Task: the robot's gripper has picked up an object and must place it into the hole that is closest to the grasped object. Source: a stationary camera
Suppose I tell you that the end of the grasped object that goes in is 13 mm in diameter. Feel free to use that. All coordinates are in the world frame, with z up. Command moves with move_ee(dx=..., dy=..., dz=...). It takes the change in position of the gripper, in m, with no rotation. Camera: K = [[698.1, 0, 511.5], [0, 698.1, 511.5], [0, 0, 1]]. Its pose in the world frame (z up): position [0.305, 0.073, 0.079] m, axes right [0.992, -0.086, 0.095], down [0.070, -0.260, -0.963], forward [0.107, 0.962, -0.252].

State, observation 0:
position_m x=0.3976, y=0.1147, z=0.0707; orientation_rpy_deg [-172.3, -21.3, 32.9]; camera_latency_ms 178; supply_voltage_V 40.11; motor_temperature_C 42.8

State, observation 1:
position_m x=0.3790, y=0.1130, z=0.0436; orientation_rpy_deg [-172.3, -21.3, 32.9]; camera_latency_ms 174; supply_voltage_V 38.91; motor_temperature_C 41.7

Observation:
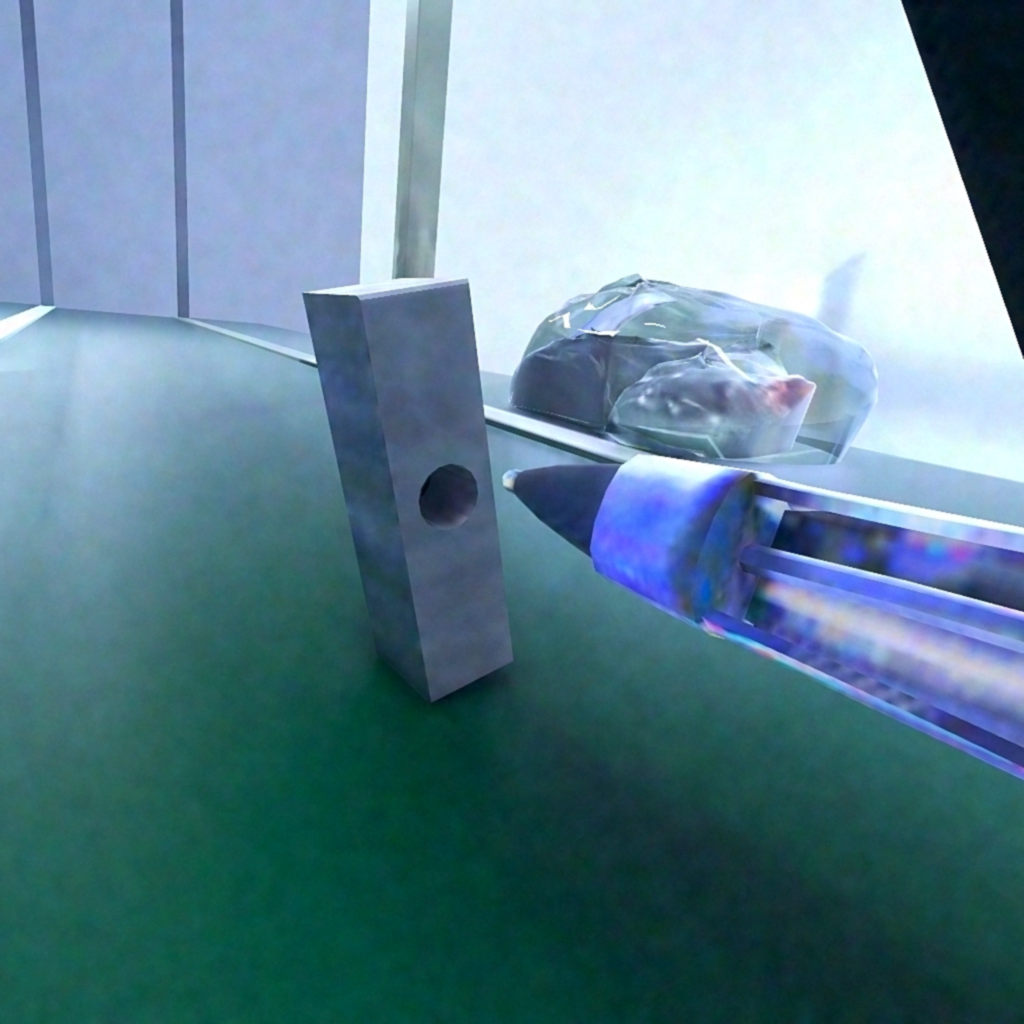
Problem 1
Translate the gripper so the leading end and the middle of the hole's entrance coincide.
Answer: move_ee(dx=-0.0101, dy=0.0175, dz=-0.0087)
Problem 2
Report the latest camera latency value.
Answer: 174 ms
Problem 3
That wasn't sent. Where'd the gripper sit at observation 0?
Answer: x=0.3976, y=0.1147, z=0.0707
